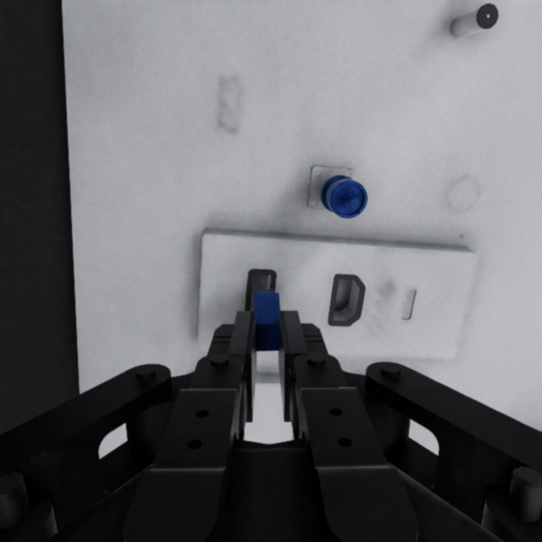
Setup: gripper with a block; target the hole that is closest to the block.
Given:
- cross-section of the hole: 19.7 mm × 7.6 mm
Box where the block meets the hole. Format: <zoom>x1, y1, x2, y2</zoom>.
<zoom>210, 260, 330, 380</zoom>
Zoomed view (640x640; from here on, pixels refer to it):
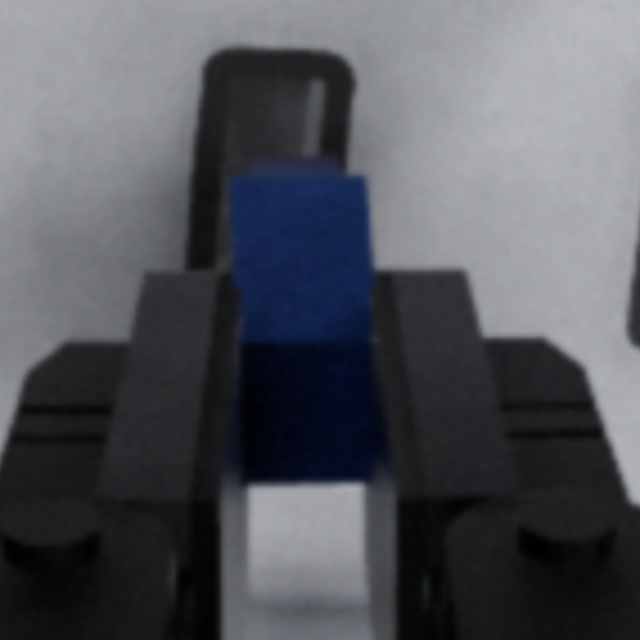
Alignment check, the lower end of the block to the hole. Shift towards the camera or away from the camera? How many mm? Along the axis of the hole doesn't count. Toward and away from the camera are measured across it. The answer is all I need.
towards, 3 mm
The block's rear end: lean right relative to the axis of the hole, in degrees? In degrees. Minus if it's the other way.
-3.2
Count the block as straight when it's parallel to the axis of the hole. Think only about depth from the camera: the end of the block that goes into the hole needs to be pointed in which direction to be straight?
Toward the camera
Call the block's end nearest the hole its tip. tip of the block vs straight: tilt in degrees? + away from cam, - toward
+4.0°
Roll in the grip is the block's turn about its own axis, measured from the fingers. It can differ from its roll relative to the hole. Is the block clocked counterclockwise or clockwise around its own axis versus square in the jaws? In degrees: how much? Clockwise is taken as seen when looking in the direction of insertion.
counterclockwise, 0.8°
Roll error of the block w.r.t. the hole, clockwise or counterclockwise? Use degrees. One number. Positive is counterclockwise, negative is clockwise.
5.9
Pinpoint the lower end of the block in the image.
(296, 269)
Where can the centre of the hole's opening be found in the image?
(268, 196)
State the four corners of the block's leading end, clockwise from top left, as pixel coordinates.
(249, 156), (338, 153), (341, 380), (255, 383)
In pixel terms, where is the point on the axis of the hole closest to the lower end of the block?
(276, 236)
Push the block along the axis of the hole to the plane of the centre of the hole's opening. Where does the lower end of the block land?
(286, 229)
